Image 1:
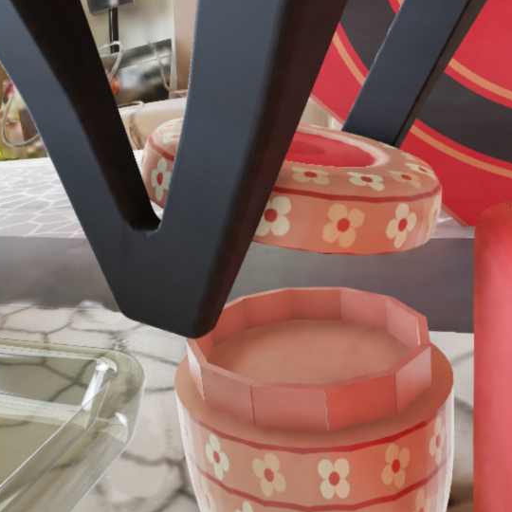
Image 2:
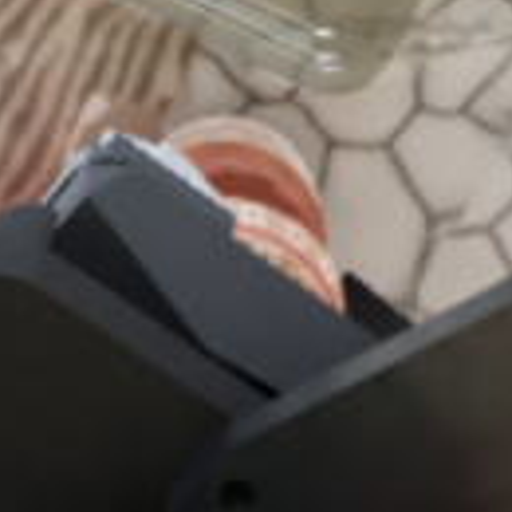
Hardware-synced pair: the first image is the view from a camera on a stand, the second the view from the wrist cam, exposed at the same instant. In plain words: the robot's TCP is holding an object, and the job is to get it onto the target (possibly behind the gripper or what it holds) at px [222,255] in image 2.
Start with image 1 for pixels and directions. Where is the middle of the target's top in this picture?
(303, 328)
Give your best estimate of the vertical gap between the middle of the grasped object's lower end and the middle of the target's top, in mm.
22.7
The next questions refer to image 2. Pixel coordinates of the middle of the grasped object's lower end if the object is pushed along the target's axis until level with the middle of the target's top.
(225, 247)
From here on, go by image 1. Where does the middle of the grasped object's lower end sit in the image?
(282, 196)
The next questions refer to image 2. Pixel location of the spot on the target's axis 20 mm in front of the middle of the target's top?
(220, 298)
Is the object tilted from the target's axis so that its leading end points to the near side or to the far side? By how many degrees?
14.6° to the near side
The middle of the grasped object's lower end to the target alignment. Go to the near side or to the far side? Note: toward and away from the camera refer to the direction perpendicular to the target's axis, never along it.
Far side
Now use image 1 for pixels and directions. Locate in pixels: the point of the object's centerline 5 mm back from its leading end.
(288, 165)
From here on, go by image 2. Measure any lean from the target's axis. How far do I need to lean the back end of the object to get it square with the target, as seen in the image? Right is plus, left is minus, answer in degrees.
5.6°
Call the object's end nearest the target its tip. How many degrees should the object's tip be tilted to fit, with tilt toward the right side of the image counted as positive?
-5.6°
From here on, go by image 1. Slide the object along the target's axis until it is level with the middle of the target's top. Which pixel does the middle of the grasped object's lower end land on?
(293, 327)
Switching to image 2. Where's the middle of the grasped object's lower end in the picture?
(223, 297)
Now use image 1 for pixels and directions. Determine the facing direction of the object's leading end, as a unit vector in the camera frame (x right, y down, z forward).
[-0.12, 0.92, 0.37]
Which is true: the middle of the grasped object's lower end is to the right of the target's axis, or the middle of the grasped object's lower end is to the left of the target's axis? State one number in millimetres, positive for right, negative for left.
-1.7
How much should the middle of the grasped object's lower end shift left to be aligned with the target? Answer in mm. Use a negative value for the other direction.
-1.7
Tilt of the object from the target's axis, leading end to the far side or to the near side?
Far side
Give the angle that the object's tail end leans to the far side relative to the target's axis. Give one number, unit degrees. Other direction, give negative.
-3.7
